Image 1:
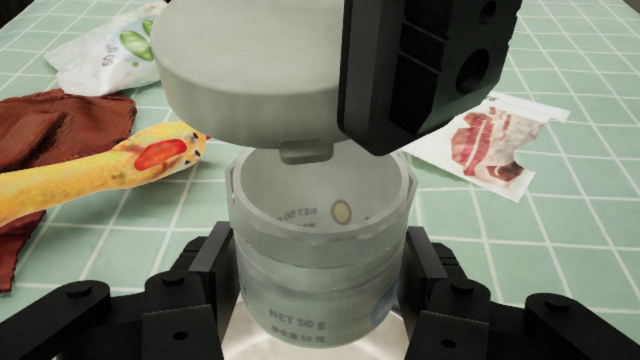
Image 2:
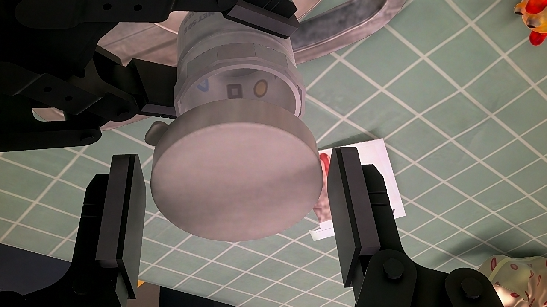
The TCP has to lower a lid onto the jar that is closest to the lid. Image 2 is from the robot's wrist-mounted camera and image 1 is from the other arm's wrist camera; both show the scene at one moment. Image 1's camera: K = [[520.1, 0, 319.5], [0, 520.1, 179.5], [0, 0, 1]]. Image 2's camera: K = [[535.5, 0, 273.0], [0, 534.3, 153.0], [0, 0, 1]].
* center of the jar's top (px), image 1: [321, 171]
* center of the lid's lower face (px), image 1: [296, 71]
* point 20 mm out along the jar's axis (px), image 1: [323, 104]
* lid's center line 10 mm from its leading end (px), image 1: [291, 25]
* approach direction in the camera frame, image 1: [-0.02, 0.78, 0.62]
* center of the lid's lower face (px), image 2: [231, 161]
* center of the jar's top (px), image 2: [241, 111]
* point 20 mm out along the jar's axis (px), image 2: [245, 150]
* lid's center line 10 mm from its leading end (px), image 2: [232, 183]
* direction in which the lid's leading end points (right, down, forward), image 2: [-0.08, -0.68, 0.73]
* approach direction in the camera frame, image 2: [-0.11, -0.76, 0.65]
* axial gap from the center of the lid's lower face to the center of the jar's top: 34.2 mm
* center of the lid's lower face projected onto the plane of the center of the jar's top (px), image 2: [226, 89]
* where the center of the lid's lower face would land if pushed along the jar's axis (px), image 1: [297, 200]

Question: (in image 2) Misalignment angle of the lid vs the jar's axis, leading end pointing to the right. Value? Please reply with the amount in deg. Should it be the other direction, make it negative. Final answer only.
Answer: 1

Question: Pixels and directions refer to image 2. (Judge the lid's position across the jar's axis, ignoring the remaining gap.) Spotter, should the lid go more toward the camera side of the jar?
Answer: No

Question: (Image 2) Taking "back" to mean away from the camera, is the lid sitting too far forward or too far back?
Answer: too far forward

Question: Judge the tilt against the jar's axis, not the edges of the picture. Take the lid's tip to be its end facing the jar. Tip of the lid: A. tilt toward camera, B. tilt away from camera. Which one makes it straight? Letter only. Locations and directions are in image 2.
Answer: A

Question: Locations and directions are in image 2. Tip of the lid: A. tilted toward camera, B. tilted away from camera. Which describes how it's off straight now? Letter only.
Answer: B

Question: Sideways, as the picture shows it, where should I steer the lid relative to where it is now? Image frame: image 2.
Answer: Further right

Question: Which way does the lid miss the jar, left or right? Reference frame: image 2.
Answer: left

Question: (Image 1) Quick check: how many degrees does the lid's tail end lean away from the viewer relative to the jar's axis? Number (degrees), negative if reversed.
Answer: -5
